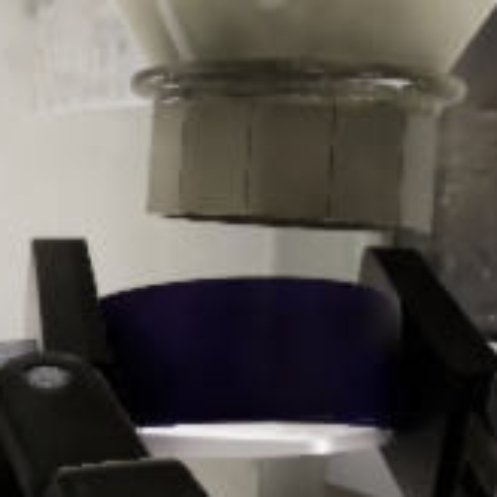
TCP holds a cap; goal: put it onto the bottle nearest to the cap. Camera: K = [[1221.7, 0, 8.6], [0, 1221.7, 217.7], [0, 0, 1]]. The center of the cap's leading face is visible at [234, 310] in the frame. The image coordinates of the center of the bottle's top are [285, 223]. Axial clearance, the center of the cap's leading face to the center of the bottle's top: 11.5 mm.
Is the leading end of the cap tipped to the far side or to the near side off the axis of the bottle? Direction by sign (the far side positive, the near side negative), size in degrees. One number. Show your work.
If it were straight, the cap would be seen about 92° from end-on
It's seen about 78° from end-on
Its back end leans 92 - 78 = 14° to the near side, so its leading end points to the far side
So: +14

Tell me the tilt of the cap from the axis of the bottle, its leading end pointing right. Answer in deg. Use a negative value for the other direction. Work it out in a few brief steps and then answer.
Leading end at [234, 310]
10 mm back along its center line: [237, 387]
If it were straight, that would be at [229, 387]
The difference has a component of 7.9 px right
At about 7.95 px/mm, that's 7.9 / 7.95 = 1.0 mm
Its back end leans asin(1.0 / 10) = 6° that way, so its leading end points left
So: -6
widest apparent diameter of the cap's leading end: 322 px
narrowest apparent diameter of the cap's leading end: 67 px
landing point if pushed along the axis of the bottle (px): [240, 221]
